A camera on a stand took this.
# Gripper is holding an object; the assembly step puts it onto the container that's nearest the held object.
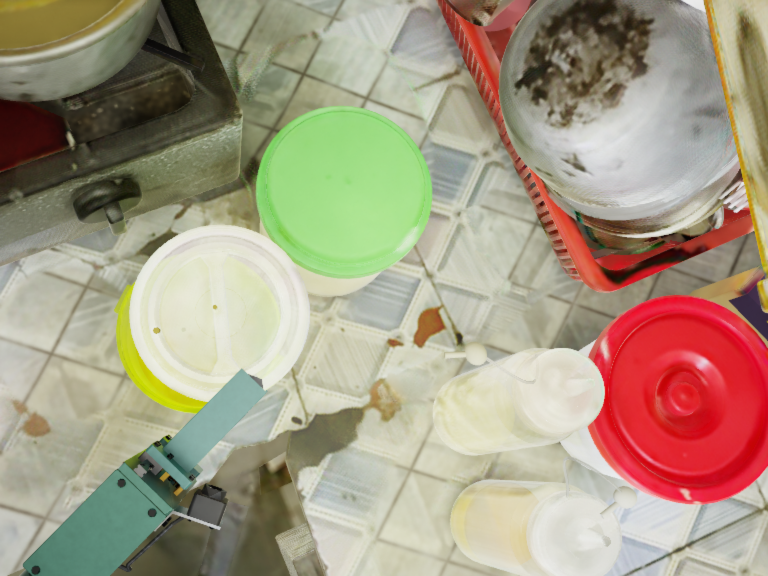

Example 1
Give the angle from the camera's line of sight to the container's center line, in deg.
8 deg
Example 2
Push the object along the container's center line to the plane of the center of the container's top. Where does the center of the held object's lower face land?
(222, 319)
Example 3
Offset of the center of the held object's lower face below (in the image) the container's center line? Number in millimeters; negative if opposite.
-8
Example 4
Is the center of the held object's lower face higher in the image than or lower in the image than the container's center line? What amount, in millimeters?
higher, 8 mm
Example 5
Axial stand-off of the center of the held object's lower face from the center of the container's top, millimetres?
Can't tell exactly from nearly end-on: roughly 0 to 59 mm. A side view would settle it.
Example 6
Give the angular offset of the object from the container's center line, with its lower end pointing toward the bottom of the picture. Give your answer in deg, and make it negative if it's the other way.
-5
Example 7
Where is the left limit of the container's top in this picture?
(116, 328)
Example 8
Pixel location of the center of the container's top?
(200, 330)
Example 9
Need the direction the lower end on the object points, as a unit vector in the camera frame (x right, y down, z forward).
[-0.10, 0.10, 0.99]
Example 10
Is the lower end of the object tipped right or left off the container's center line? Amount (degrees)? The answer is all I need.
right, 4 deg
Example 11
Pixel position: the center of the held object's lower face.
(221, 314)
